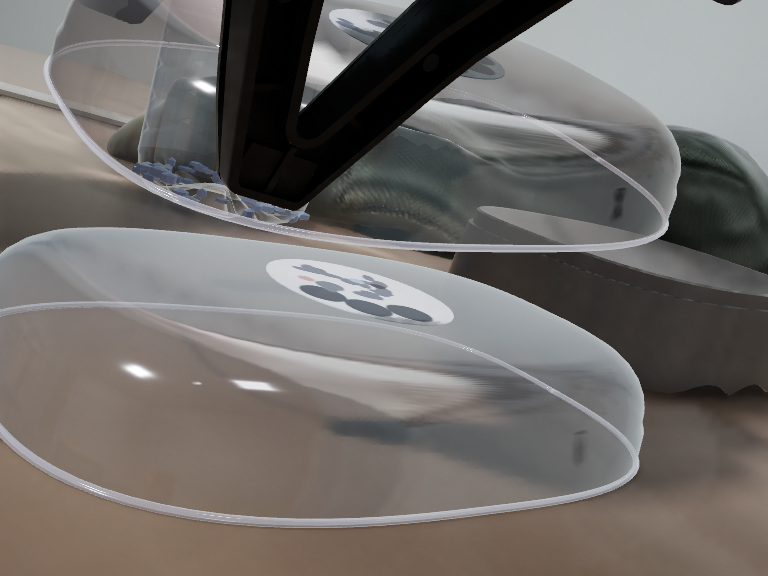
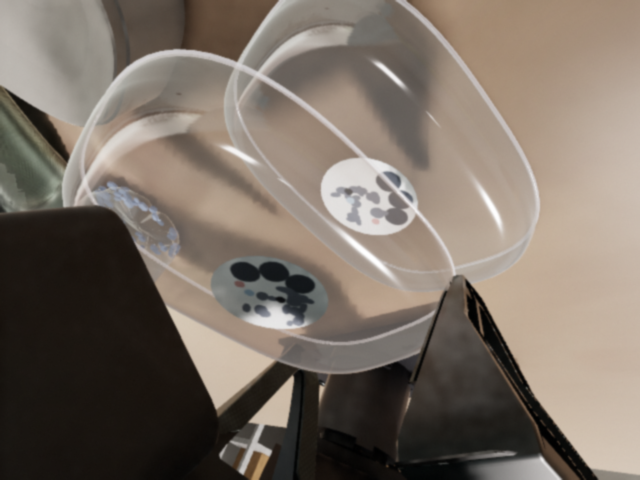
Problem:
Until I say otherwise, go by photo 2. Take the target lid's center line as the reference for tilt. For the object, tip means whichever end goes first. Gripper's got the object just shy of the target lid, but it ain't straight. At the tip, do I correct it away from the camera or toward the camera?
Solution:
Toward
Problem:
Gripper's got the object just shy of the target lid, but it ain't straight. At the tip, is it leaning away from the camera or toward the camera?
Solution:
Away
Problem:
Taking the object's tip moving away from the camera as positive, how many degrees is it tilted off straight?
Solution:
9°
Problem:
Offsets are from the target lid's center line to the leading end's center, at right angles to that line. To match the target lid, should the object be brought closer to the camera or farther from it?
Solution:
Closer
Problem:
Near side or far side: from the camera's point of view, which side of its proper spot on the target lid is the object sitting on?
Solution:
Far side
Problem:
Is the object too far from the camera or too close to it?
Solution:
Too far from the camera, by 13 mm.
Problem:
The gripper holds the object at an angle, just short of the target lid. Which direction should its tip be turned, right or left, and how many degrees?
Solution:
Right, 12 degrees
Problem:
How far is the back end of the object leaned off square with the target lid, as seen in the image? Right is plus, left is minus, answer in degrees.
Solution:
12°
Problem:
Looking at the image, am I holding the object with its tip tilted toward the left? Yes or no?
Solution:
Yes
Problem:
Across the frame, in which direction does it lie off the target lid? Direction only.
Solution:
left
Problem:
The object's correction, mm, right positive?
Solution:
21 mm
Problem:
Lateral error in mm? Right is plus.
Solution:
-21 mm
